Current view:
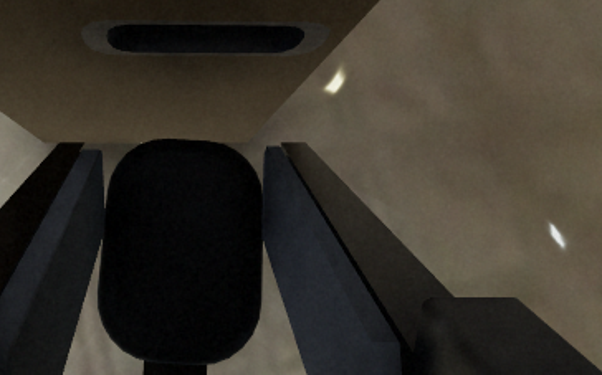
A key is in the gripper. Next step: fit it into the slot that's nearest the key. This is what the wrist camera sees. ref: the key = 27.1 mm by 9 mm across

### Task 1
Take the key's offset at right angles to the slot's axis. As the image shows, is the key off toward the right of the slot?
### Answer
No
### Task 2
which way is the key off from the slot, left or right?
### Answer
left
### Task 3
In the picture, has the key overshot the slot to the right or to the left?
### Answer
It has overshot to the left.
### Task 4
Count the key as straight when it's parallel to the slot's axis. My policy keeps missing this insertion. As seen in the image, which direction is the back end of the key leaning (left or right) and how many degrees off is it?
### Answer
Left, 4 degrees
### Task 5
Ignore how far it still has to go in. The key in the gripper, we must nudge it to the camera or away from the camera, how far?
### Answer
To the camera, 19.9 mm.
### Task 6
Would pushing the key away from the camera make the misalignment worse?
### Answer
Yes
